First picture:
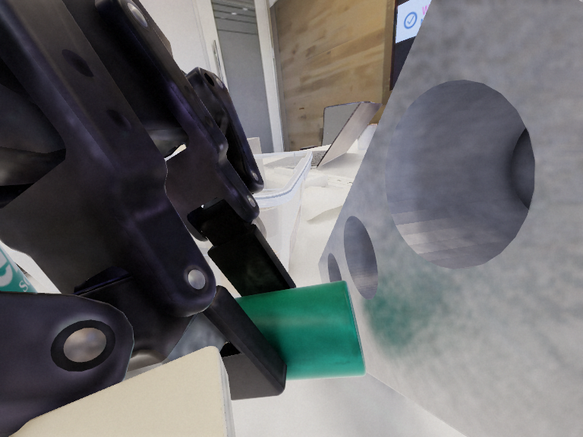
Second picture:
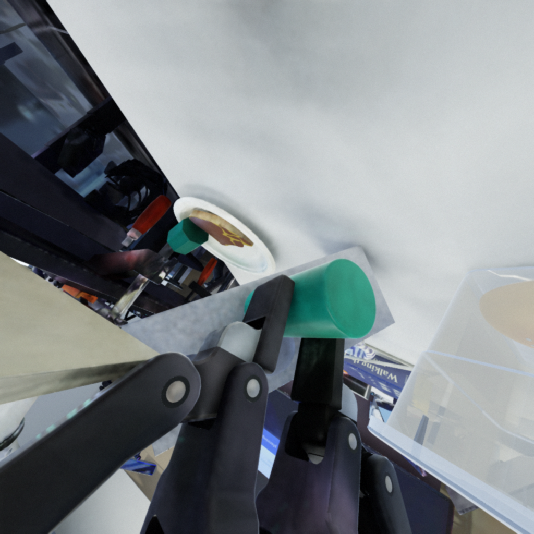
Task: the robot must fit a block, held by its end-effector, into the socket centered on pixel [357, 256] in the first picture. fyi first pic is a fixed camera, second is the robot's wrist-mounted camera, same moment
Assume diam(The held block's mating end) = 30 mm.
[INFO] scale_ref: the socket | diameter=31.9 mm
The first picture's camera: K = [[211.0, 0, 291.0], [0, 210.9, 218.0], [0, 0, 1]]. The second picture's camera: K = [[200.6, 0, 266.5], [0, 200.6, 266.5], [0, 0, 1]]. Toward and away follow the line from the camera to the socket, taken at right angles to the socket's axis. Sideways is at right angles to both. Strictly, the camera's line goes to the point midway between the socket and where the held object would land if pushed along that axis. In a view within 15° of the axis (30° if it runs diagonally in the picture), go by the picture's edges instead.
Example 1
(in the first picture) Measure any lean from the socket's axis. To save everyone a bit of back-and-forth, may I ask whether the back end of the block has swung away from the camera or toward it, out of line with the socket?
Away

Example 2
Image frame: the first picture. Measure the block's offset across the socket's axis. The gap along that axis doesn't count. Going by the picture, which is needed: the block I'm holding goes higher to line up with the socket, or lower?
higher

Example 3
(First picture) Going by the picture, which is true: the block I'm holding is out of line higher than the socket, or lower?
lower
